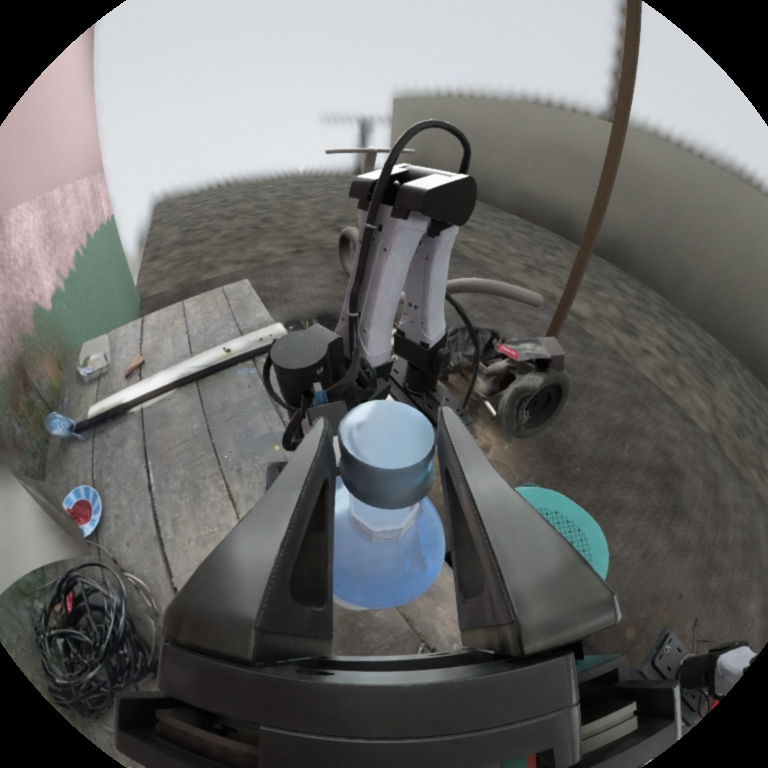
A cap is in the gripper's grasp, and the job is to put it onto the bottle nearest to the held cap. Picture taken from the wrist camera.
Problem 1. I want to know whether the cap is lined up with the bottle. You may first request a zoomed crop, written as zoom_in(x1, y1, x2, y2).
zoom_in(310, 410, 500, 600)
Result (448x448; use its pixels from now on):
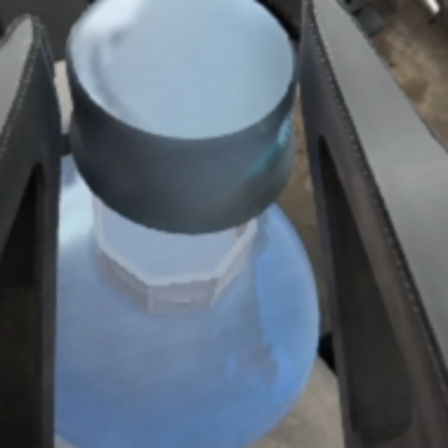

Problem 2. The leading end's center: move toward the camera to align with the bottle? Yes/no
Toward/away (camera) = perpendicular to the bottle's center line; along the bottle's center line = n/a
yes

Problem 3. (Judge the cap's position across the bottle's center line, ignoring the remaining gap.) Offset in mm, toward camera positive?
-4.4 mm

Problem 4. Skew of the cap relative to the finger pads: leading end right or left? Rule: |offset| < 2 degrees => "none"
left

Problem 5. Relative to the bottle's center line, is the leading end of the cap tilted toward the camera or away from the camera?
toward

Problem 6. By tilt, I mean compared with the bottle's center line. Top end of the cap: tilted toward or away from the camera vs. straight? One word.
away
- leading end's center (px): (182, 138)
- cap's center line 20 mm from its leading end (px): (191, 51)
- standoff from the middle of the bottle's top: 15.9 mm
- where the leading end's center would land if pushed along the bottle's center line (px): (176, 184)
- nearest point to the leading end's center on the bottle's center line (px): (180, 164)
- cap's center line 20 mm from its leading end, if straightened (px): (192, 62)
